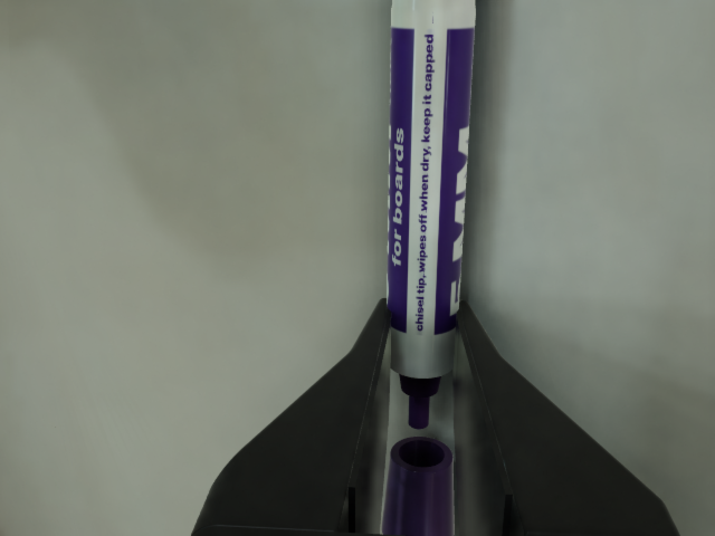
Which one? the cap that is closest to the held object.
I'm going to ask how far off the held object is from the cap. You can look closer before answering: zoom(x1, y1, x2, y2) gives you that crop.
zoom(320, 290, 520, 490)
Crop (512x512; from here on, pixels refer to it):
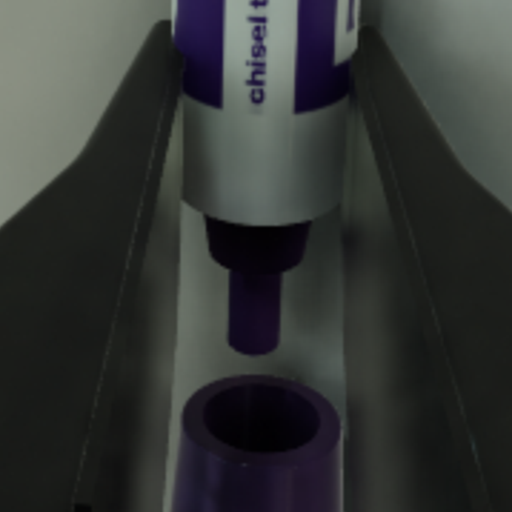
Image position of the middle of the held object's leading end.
(252, 357)
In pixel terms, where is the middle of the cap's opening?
(261, 417)
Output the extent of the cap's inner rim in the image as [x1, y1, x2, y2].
[202, 384, 319, 453]
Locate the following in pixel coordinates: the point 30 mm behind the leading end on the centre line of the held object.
(262, 76)
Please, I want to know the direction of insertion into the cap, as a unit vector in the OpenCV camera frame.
[-0.01, 0.94, 0.34]
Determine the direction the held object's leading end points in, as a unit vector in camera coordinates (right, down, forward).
[0.00, 0.93, 0.37]
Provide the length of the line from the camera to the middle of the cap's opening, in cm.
18.1 cm
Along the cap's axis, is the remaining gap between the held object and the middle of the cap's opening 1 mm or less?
no
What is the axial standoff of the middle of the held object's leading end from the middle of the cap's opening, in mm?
4.6 mm
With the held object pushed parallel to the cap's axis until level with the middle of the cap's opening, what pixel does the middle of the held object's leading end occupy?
(250, 398)
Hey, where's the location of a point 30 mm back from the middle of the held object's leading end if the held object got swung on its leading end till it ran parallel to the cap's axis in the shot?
(266, 72)
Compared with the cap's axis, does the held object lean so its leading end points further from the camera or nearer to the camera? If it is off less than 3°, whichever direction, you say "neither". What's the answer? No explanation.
neither
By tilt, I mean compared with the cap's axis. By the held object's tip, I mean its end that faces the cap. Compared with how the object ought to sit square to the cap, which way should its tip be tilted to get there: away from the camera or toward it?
Toward it
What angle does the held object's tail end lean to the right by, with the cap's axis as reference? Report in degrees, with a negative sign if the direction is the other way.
-1
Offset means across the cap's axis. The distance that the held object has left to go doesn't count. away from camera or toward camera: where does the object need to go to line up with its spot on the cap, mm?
toward camera, 3.1 mm
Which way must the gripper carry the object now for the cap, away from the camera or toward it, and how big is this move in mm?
Toward the camera, 3.1 mm.
